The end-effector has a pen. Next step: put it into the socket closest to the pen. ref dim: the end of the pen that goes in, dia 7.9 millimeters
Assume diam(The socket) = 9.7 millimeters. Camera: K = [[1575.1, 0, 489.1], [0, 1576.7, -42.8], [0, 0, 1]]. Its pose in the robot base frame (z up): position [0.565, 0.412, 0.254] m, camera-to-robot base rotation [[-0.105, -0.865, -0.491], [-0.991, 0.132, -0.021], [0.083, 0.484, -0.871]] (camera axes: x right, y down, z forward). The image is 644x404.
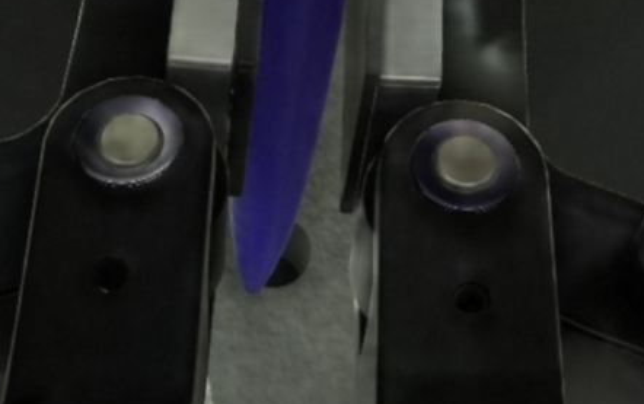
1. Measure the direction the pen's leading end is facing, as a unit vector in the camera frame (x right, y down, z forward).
[-0.18, 0.67, 0.72]

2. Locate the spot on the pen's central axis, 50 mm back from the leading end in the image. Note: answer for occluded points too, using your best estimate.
(289, 38)

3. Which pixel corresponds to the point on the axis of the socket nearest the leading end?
(274, 243)

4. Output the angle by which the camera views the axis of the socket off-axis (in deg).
17.6°

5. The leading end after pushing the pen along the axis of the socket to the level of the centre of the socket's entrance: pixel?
(252, 292)

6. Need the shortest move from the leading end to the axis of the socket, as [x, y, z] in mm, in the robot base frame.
[2.4, -3.0, -4.7]

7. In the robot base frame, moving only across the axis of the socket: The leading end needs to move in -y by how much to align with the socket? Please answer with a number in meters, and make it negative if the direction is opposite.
0.0030

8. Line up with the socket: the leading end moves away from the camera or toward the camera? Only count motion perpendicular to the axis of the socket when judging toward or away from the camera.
away

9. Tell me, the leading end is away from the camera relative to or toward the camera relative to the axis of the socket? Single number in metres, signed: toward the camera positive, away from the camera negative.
0.0058

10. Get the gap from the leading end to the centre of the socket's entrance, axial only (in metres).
0.0030 m

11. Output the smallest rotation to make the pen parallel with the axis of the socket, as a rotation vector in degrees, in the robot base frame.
[-4, -14, 1]

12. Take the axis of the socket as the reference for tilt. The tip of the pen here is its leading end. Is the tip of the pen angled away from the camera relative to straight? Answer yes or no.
no

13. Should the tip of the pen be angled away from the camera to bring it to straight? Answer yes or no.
yes

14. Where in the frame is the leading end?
(252, 285)

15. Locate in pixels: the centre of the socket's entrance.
(273, 250)

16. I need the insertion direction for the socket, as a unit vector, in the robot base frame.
[-0.81, 0.21, -0.55]
